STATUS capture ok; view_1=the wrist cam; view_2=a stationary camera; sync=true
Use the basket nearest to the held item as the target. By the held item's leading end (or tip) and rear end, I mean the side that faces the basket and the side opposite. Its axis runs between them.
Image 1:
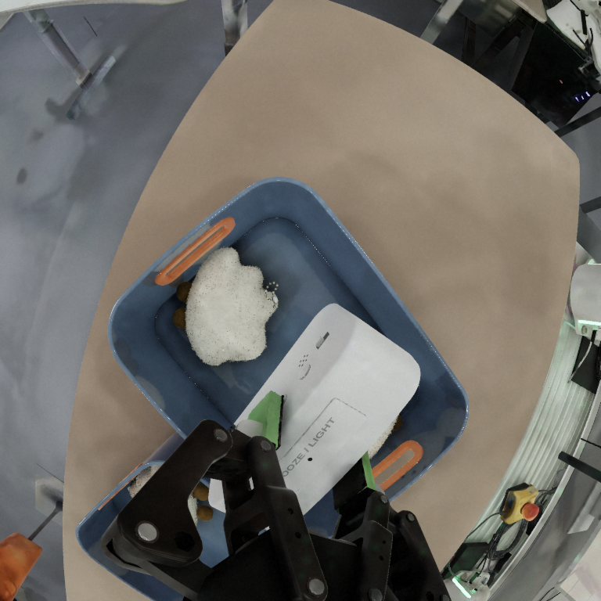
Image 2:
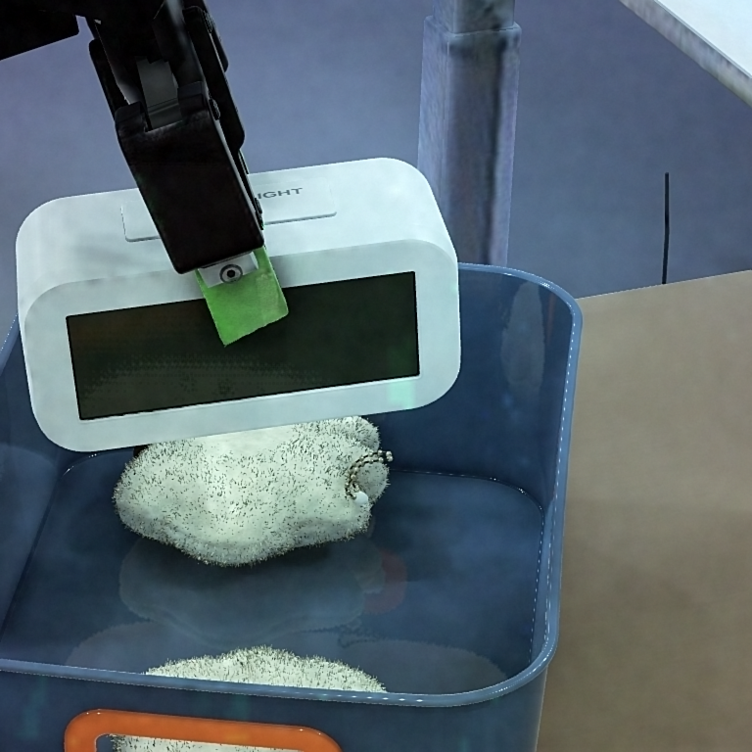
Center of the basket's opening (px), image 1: [302, 384]
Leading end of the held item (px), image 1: [294, 396]
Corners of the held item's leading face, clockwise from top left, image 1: [318, 310], [370, 348], [273, 465], [221, 438]
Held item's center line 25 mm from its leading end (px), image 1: [299, 414]
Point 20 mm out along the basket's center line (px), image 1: [305, 392]
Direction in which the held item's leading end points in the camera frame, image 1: [-0.15, -0.16, 0.98]
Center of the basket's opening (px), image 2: [267, 450]
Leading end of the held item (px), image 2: [245, 391]
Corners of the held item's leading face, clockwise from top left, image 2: [65, 373], [407, 328], [430, 409], [75, 457]
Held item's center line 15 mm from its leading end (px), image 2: [242, 354]
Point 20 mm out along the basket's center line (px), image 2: [268, 398]
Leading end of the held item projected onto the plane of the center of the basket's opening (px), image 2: [244, 444]
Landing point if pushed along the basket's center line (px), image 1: [291, 388]
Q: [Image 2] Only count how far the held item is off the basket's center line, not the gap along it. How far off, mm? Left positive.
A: 7 mm
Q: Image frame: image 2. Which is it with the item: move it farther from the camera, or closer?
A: Move it closer to the camera, 4 mm.
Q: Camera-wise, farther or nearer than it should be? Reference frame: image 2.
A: Farther
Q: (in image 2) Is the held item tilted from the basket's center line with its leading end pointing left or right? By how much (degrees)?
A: Right, 5°
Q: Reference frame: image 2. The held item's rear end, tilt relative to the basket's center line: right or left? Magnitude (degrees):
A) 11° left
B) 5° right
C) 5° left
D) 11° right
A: C
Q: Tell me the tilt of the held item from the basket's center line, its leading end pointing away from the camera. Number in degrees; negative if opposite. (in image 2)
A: 8
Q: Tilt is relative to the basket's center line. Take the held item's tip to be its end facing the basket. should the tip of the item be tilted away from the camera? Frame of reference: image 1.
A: yes
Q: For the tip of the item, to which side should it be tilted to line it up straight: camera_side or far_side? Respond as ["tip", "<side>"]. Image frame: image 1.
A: ["tip", "far_side"]
